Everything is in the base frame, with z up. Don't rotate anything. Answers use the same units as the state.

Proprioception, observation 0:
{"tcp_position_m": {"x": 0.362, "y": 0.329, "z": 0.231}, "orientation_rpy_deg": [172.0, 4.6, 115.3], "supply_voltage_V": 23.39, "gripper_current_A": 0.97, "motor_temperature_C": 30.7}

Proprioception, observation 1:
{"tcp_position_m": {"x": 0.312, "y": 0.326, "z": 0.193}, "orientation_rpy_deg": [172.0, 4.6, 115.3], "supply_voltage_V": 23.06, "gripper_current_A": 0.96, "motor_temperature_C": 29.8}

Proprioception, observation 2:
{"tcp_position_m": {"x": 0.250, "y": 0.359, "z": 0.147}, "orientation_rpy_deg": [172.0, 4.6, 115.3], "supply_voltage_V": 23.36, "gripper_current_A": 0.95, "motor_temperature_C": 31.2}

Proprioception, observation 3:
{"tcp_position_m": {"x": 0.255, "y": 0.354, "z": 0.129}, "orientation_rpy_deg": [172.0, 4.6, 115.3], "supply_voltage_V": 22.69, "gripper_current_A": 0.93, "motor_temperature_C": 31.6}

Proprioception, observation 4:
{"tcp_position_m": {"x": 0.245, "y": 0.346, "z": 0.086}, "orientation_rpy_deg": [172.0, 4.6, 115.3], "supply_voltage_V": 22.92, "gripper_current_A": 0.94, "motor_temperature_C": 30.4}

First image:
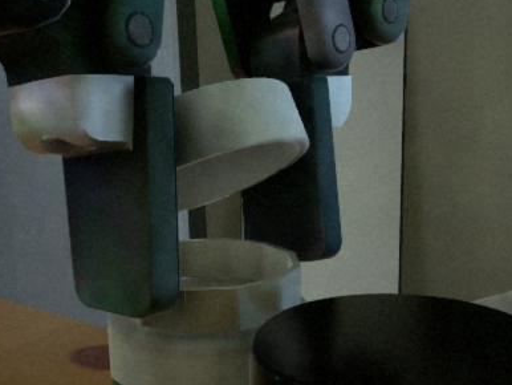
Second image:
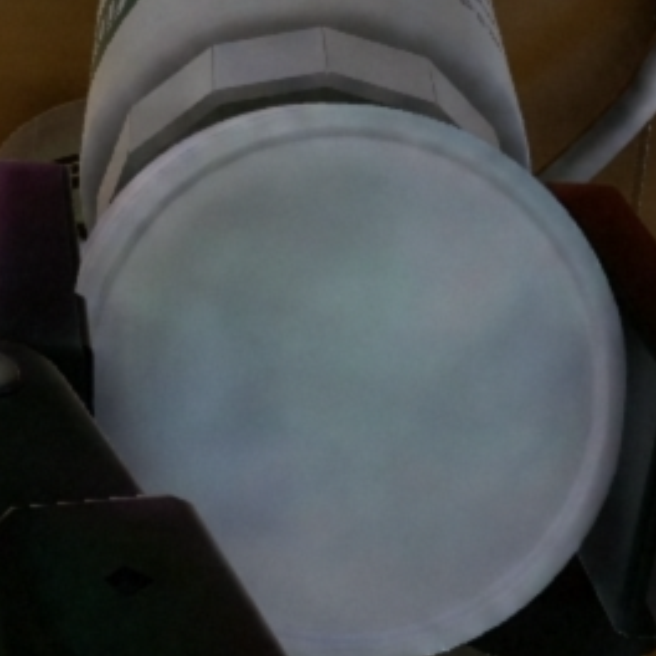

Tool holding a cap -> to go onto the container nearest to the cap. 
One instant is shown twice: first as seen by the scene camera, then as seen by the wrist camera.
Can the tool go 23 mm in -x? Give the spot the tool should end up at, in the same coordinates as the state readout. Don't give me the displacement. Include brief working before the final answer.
Now at {"x": 0.245, "y": 0.346, "z": 0.086}
Move by {"x": -0.023, "y": 0.000, "z": 0.000}
x: 0.245 - 0.023 = 0.222
y: 0.346 + 0.000 = 0.346
z: 0.086 + 0.000 = 0.086
Final answer: {"x": 0.222, "y": 0.346, "z": 0.086}
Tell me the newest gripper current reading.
0.94 A
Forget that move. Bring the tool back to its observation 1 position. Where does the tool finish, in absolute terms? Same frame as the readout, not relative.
{"x": 0.312, "y": 0.326, "z": 0.193}
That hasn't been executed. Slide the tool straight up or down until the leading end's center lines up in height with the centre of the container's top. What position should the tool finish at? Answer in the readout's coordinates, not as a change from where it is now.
{"x": 0.245, "y": 0.346, "z": 0.070}
